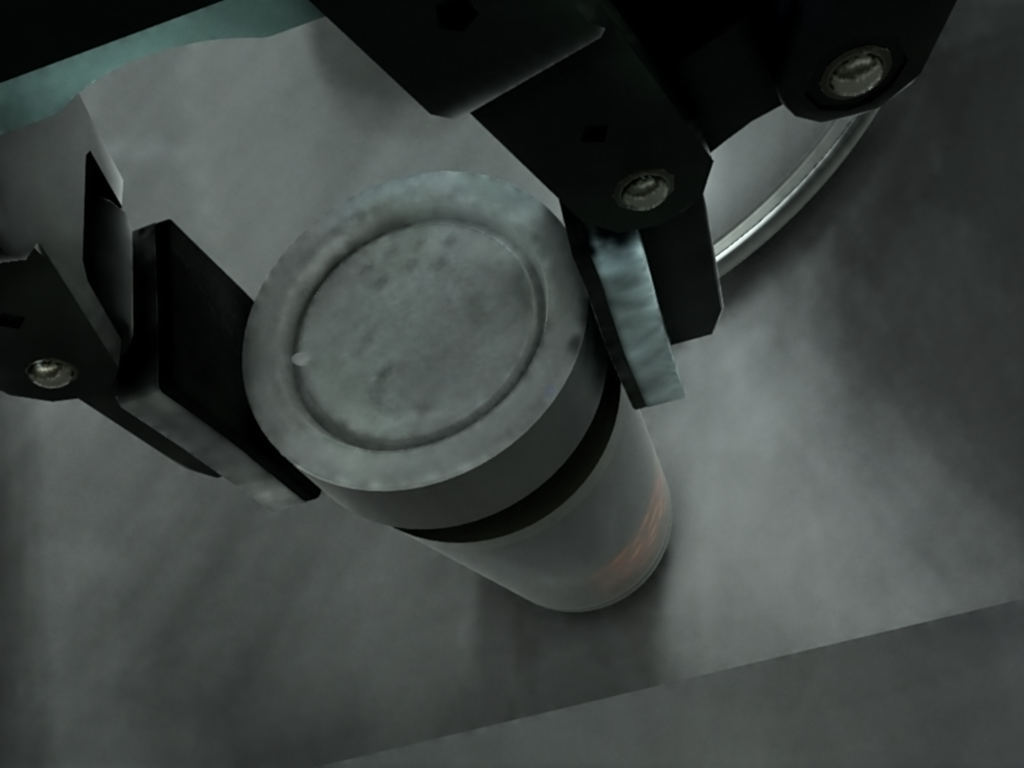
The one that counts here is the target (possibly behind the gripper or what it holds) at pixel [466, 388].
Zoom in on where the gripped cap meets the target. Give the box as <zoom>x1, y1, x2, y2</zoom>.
<zoom>140, 60, 750, 670</zoom>
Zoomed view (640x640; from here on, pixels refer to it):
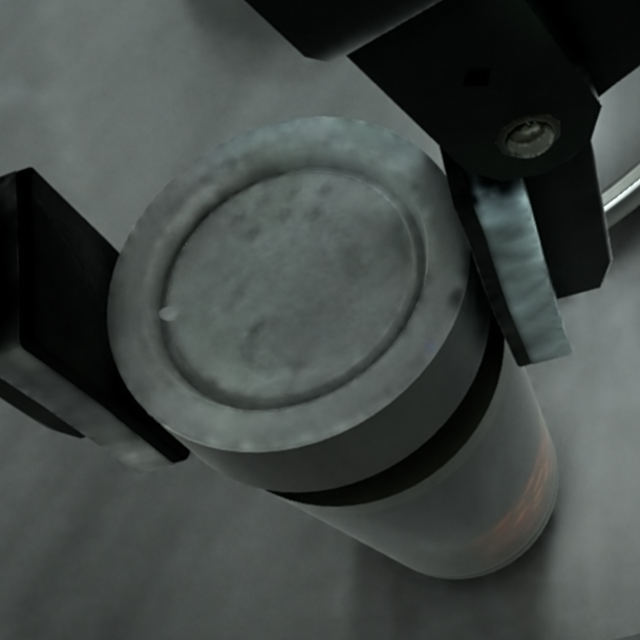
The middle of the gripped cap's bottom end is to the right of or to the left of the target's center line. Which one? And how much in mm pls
0 mm
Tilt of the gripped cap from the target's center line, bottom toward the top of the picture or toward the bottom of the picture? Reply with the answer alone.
down
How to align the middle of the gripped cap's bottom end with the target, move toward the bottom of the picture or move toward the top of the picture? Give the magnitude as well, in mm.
up, 1 mm
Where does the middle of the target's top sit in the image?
(342, 344)
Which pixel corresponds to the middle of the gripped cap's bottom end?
(317, 325)
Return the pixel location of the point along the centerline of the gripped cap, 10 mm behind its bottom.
(288, 283)
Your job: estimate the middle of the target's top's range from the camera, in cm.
13.3 cm
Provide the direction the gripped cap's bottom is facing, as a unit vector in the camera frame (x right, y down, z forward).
[0.26, 0.45, 0.86]
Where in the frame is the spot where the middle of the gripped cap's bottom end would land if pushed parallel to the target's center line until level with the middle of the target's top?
(339, 348)
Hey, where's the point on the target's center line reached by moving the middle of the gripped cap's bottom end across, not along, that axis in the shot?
(320, 320)
